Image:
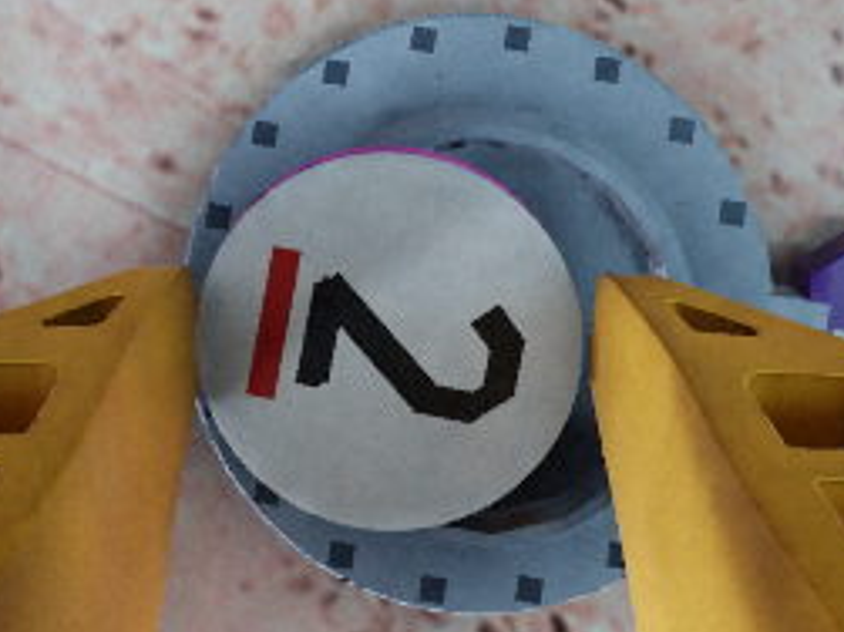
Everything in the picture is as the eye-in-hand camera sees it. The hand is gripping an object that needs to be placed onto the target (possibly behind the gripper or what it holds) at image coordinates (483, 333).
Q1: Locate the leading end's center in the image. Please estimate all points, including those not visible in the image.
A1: [387, 329]

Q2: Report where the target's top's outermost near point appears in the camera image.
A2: [441, 122]

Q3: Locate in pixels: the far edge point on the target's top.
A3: [525, 549]

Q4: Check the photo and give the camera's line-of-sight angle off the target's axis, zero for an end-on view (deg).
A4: 21

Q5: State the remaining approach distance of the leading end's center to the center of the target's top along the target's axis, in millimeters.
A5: 5.1 mm

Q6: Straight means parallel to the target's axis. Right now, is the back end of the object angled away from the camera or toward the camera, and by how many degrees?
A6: Away from the camera, 6 degrees

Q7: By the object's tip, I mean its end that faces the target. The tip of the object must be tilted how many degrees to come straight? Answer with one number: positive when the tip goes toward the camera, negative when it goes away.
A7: -6°

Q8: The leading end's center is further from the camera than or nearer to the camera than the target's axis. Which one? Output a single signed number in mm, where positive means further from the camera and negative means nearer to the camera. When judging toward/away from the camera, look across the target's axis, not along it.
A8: -4.2

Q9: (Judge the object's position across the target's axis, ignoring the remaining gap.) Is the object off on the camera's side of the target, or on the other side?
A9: the camera's side
